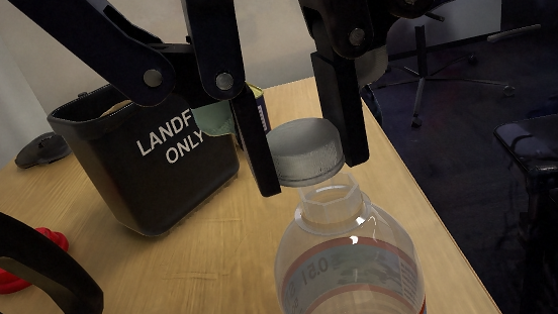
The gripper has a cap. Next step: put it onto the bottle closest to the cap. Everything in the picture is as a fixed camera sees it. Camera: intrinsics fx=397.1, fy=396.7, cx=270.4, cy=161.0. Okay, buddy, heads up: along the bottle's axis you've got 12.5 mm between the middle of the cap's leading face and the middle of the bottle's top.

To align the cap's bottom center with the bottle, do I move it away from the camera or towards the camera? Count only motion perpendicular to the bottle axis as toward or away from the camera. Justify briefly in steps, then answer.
Bottom at (305, 163), bottle at (327, 186)
Gap along the axis ≈ 12.5 mm
Pushed straight on, it lands at (312, 191)
Its miss has a component of 1.6 px towards the camera
Scale that way ≈ 1.49 px/mm
Offset = 1.6 / 1.49 = 1.1 mm
=> away
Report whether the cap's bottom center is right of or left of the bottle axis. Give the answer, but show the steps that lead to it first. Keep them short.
Bottom at (305, 163), bottle at (327, 186)
Gap along the axis ≈ 12.5 mm
Pushed straight on, it lands at (312, 191)
Its miss has a component of 15.6 px left
Scale that way ≈ 2.63 px/mm
Offset = 15.6 / 2.63 = 5.9 mm
=> left
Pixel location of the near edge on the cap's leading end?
(310, 186)
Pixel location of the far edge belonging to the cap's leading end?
(302, 145)
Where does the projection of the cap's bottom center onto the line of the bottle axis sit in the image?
(321, 158)
